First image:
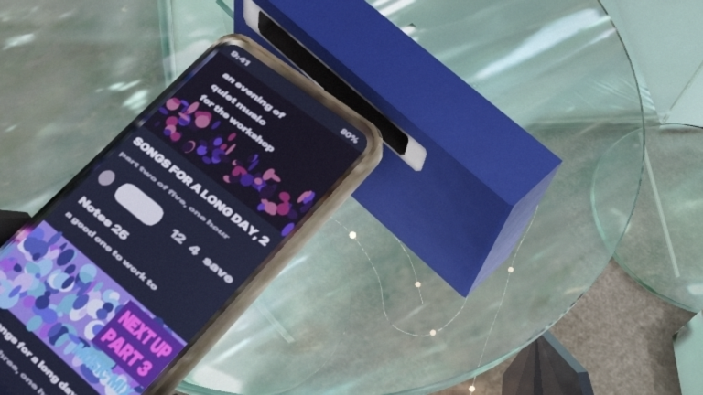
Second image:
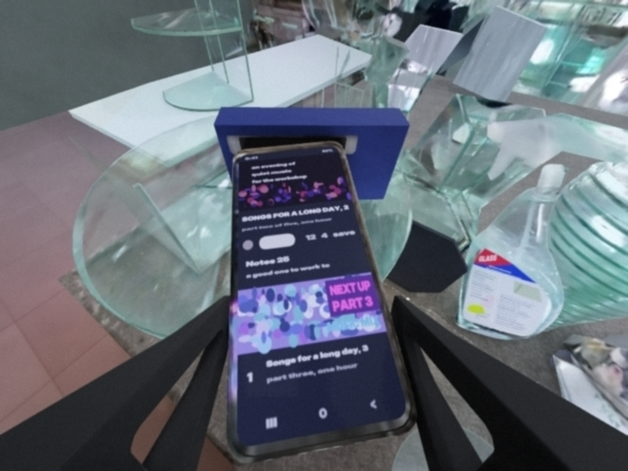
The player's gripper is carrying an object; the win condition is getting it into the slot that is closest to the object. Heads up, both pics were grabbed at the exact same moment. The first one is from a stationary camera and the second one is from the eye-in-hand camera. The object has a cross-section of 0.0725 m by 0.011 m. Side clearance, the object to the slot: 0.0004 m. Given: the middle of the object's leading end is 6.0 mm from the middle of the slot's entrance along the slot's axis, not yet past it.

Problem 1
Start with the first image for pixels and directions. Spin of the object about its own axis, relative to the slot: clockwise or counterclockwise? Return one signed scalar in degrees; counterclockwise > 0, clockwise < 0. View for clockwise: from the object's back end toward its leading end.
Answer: 2
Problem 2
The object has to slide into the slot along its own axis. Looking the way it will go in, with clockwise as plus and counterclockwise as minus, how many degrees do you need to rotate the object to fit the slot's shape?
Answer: +2°
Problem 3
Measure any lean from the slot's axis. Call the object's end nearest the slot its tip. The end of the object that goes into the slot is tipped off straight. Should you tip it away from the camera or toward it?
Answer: away
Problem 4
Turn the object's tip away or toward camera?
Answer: away
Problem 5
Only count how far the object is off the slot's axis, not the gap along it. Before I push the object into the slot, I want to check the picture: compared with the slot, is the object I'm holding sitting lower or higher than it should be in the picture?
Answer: higher
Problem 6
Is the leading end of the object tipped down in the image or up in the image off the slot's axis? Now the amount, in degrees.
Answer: 10° up
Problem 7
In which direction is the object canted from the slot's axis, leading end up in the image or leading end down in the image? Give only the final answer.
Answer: up
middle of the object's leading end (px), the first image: x=310, y=85
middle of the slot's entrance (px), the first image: x=329, y=82
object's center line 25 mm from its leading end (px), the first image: x=262, y=135
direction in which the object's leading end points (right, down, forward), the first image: [0.64, -0.71, 0.30]
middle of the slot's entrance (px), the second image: x=293, y=145
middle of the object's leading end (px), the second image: x=288, y=150
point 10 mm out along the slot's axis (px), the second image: x=293, y=153
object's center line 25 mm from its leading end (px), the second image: x=292, y=178
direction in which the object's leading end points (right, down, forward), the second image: [-0.14, -0.88, 0.45]
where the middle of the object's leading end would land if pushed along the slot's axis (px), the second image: x=288, y=146
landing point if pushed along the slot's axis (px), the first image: x=322, y=77
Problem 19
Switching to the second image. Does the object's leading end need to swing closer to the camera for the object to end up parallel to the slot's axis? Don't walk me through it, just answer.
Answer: no
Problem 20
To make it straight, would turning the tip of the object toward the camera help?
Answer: No
